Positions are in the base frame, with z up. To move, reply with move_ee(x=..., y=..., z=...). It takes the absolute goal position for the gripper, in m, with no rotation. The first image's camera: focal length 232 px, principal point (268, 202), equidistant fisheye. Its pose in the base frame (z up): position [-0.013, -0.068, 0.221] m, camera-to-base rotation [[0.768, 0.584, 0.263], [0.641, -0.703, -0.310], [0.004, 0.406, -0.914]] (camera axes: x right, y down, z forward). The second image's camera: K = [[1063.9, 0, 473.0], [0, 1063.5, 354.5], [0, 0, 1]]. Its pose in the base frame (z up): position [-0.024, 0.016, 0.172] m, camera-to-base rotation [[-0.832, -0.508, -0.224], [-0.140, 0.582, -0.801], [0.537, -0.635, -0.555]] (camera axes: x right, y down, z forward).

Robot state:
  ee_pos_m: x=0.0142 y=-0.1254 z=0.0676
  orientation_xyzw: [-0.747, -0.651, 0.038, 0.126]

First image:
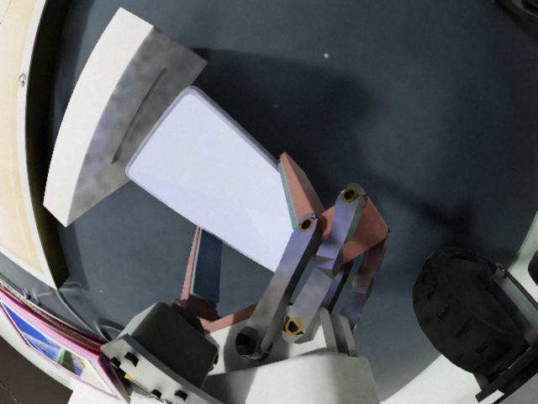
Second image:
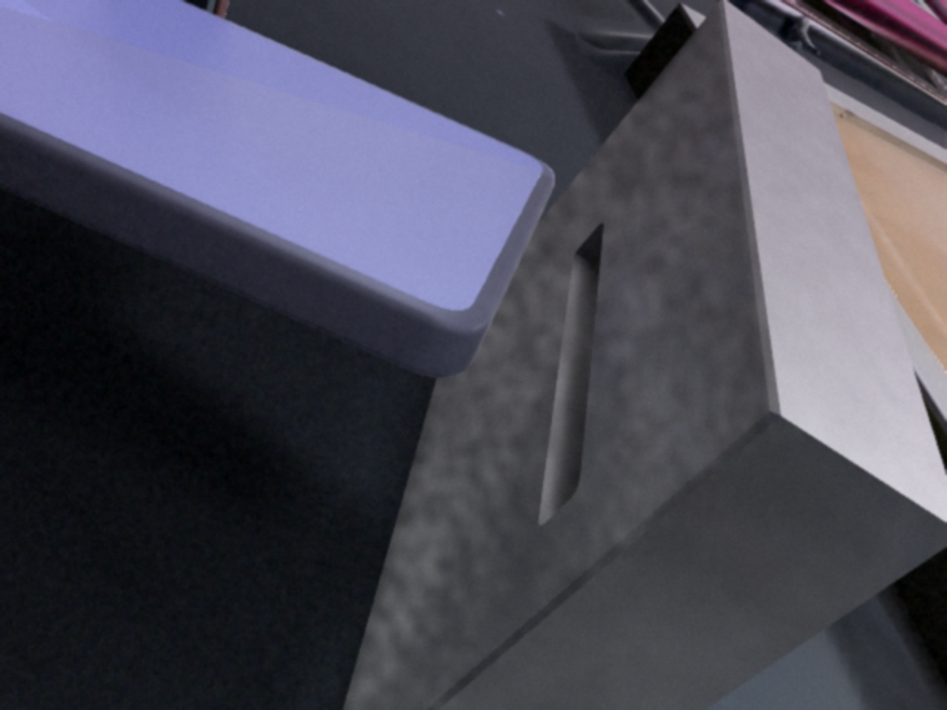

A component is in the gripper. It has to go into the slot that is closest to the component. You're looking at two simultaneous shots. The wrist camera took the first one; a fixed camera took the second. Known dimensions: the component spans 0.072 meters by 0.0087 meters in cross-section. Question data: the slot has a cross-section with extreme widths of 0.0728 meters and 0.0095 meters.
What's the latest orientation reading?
[-0.747, -0.651, 0.038, 0.126]
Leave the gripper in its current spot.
move_ee(x=0.0142, y=-0.1254, z=0.0676)
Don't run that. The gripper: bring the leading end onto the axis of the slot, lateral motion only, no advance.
move_ee(x=0.0142, y=-0.1297, z=0.0569)
